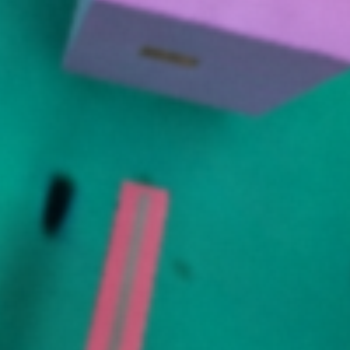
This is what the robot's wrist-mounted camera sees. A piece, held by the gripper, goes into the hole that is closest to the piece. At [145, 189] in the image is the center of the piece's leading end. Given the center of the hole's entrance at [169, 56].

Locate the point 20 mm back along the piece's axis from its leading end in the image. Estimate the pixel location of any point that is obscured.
[126, 281]

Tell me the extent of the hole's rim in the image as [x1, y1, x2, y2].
[141, 46, 197, 66]

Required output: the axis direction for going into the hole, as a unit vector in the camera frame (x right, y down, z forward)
[0.20, -0.93, 0.30]

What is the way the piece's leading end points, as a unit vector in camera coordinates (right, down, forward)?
[0.20, -0.84, 0.51]

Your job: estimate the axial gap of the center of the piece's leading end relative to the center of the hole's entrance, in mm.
30.0

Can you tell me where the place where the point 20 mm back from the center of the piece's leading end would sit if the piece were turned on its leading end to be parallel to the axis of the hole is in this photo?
[126, 284]

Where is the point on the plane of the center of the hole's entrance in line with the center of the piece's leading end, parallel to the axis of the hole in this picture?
[171, 56]

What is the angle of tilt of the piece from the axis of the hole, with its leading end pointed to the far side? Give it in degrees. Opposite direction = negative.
+13

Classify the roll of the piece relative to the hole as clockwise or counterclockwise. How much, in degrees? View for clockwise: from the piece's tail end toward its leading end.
Hard to tell from this view: probably between 13° clockwise and 21° counterclockwise. A closer look or another angle would help.

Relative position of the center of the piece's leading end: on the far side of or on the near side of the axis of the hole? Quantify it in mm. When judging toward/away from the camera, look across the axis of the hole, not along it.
Hard to tell from this view: probably between 7.0 mm to the near side and 6.0 mm to the far side. A closer look or another angle would help.

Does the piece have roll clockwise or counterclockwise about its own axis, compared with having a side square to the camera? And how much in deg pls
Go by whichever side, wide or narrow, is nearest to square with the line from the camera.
Can't tell exactly from this view: somewhere between 31° clockwise and 3° counterclockwise. A closer look or another angle would help.

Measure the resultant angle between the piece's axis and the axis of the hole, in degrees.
13
